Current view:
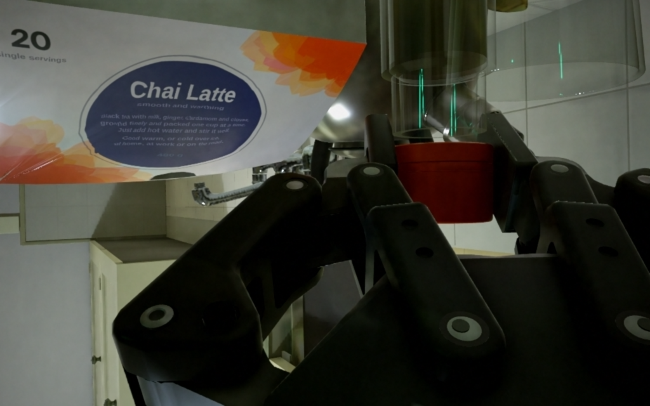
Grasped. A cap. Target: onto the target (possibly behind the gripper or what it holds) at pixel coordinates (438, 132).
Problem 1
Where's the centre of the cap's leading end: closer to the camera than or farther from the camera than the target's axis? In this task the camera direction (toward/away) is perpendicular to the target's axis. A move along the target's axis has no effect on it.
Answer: farther
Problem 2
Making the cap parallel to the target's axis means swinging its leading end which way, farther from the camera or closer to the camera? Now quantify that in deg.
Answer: 0°
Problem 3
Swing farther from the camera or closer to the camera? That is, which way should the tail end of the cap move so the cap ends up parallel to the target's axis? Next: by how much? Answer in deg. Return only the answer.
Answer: 0°
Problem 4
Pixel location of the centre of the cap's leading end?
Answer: [438, 147]
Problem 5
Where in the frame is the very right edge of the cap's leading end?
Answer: [493, 145]
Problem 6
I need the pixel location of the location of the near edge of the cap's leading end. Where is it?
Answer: [438, 141]
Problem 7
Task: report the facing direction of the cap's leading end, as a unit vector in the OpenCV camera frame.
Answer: [-0.01, -1.00, -0.01]
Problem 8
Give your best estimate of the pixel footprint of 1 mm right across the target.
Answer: 3.6
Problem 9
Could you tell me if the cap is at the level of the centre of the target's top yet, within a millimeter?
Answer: no
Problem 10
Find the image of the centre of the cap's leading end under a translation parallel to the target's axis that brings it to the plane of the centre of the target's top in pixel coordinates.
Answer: [438, 137]
